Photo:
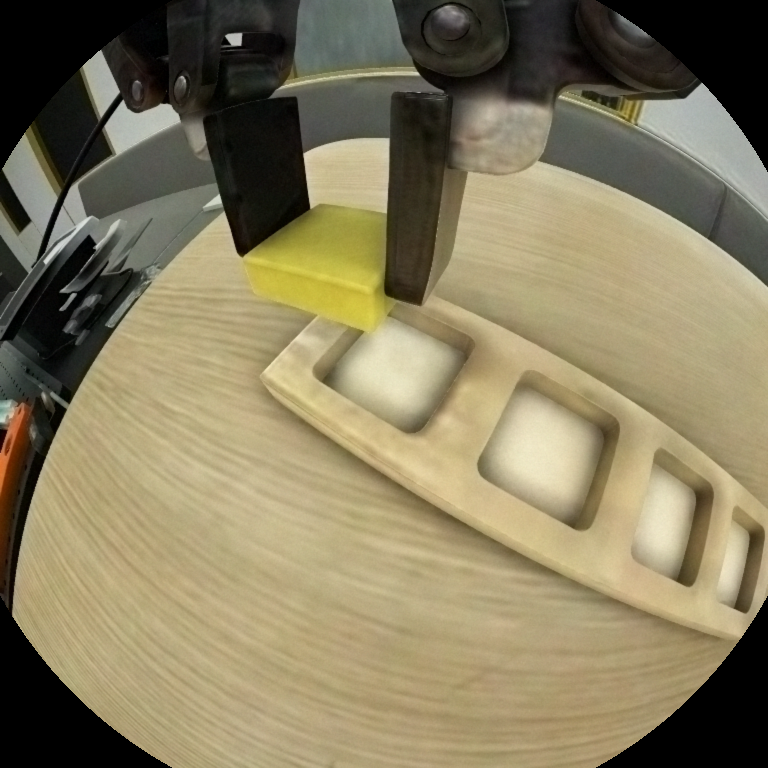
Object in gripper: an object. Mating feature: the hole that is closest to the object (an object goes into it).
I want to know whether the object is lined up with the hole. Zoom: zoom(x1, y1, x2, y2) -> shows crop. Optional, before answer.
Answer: zoom(240, 130, 600, 490)
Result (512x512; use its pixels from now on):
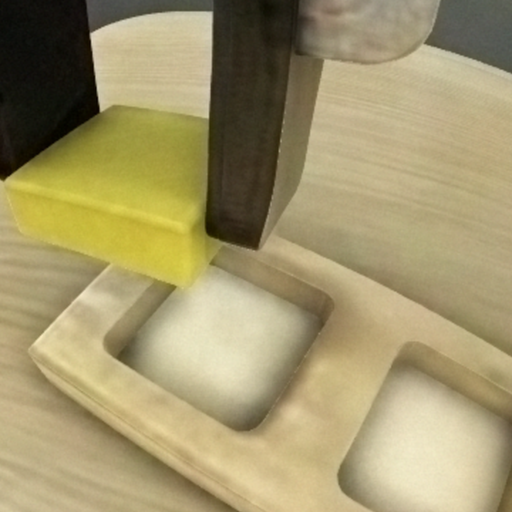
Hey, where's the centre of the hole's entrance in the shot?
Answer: [221, 320]
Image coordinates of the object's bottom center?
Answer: [146, 205]
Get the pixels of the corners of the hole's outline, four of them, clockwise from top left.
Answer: [199, 233], [340, 298], [250, 441], [94, 345]
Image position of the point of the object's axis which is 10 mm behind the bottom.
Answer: [140, 153]
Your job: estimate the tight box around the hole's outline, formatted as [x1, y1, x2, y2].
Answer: [94, 233, 340, 441]
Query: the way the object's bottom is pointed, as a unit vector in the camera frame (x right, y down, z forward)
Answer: [0.00, 0.56, 0.83]
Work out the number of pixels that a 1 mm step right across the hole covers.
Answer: 5.1
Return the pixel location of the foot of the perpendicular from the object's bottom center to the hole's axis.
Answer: [217, 230]
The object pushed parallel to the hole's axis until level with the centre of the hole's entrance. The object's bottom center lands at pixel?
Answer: [164, 294]
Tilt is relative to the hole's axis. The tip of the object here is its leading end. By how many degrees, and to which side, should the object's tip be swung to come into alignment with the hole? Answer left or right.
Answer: 3 degrees, right
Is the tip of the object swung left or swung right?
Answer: It's swung left.
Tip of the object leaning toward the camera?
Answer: Yes
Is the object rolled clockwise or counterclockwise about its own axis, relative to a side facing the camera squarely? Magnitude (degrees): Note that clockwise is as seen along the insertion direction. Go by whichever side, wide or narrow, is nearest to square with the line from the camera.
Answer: 36 degrees clockwise
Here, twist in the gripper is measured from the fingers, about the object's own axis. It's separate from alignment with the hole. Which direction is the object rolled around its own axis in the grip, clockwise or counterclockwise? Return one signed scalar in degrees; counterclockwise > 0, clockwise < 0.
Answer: -1
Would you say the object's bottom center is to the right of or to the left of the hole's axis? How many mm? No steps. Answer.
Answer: 10.5 mm left
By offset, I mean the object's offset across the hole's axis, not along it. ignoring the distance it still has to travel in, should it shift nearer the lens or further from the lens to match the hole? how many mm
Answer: nearer the lens, 8.3 mm
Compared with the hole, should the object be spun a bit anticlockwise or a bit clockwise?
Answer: clockwise
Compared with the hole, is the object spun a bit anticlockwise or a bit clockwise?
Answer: anticlockwise
